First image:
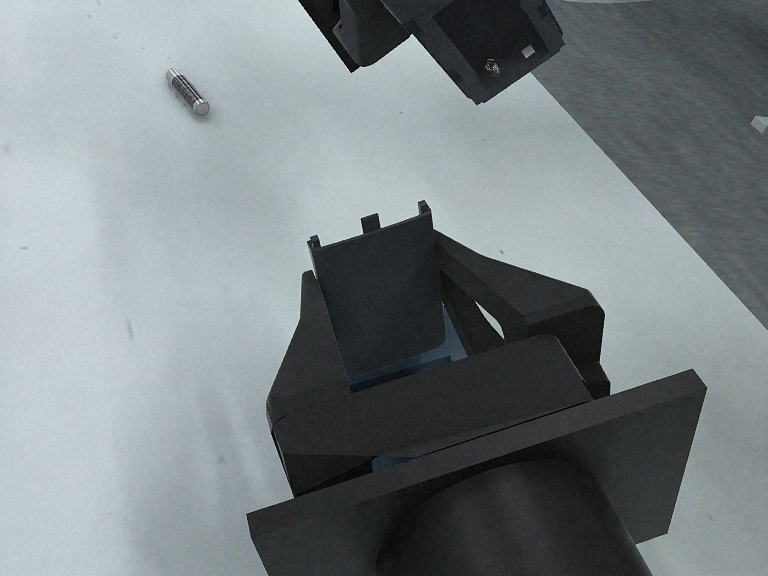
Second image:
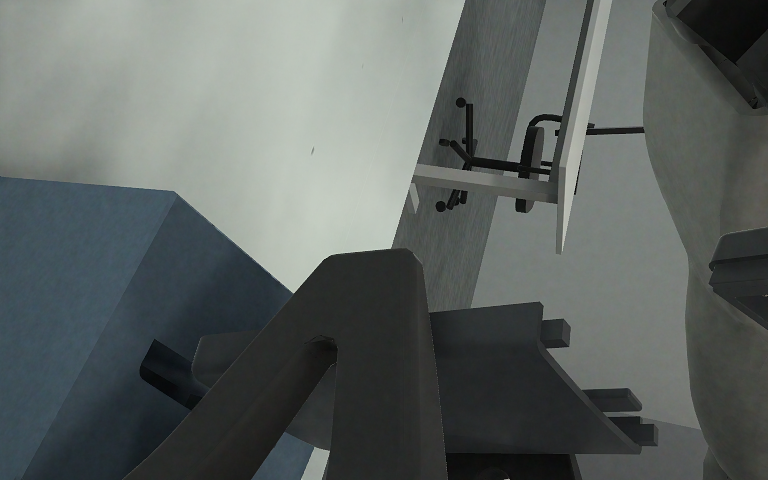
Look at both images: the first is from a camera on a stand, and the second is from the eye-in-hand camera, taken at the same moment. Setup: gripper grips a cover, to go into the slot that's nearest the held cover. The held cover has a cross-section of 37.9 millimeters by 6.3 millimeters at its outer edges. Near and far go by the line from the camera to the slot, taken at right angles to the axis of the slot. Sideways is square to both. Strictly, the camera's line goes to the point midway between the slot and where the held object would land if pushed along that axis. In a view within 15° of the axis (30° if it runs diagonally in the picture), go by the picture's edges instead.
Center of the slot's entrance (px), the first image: (402, 378)
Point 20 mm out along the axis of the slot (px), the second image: (303, 428)
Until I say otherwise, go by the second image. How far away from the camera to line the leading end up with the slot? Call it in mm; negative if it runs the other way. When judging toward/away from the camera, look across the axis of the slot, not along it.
2.2
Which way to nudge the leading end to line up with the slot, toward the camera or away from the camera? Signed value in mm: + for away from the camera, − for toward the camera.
2.2
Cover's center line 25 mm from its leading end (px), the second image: (385, 397)
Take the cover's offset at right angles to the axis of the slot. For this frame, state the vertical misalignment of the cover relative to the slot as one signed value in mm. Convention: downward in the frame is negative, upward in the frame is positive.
+2.1 mm
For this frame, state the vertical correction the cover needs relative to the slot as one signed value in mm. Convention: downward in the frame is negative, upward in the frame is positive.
-2.1 mm
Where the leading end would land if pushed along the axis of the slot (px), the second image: (213, 388)
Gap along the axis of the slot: 11.5 mm
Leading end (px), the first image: (395, 358)
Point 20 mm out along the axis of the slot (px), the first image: (404, 347)
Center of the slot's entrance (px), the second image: (218, 402)
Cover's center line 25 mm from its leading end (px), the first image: (385, 306)
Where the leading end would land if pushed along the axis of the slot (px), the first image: (394, 376)
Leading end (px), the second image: (261, 402)
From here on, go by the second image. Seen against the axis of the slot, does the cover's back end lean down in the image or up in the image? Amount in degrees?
13° up
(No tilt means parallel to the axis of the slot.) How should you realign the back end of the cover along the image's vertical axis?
Tilt it down
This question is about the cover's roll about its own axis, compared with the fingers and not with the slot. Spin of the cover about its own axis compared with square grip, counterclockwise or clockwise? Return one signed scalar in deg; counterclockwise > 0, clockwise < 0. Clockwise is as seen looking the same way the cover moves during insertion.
2
